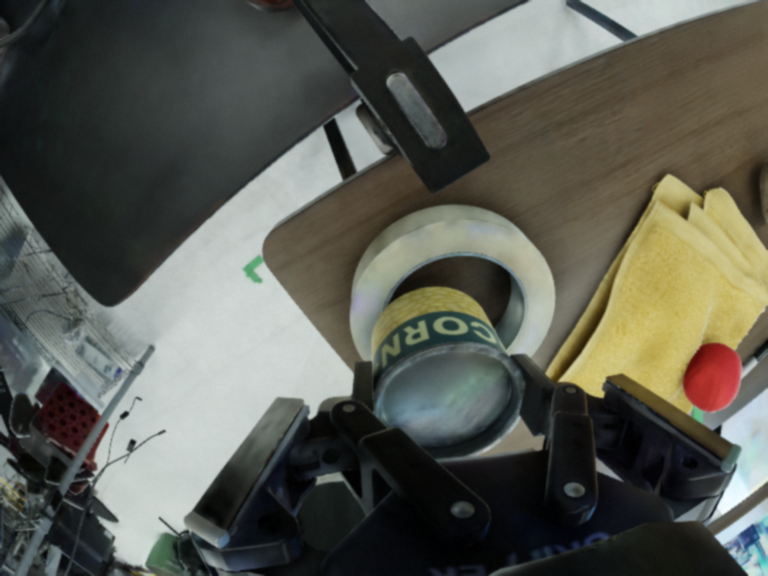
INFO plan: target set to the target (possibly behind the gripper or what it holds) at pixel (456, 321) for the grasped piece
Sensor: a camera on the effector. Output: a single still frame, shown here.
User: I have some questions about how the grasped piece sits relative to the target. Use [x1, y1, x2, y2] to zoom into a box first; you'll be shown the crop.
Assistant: [270, 190, 560, 480]
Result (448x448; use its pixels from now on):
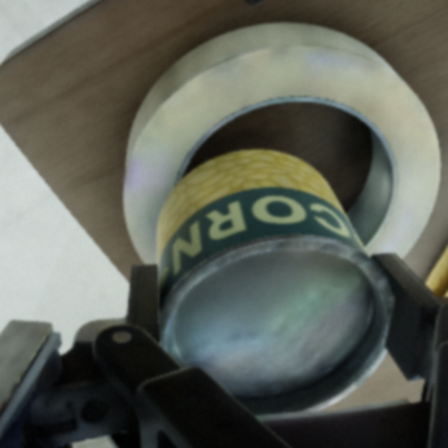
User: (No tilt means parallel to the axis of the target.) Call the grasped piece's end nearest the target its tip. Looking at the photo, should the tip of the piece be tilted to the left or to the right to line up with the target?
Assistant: To the right.
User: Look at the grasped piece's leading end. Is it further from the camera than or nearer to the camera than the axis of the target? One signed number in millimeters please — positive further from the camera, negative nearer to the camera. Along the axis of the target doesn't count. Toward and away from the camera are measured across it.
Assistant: 4.8
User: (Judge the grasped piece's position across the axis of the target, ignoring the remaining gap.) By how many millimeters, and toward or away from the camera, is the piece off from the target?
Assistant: 4.8 mm away from the camera.
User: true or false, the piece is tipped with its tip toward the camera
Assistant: false
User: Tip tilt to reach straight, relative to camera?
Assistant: 4° toward the camera.
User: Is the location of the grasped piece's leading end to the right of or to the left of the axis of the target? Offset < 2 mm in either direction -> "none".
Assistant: left
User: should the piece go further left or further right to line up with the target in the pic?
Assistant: further right
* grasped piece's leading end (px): (249, 233)
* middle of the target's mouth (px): (288, 202)
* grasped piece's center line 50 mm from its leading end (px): (274, 329)
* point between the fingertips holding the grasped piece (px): (263, 281)
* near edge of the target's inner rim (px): (263, 104)
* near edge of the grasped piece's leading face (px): (225, 153)
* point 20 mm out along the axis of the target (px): (300, 237)
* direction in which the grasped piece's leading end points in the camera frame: [-0.03, -0.40, 0.92]
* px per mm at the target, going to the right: 2.9
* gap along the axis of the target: 4.8 mm
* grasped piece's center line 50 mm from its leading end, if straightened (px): (271, 340)
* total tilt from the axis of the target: 5 deg
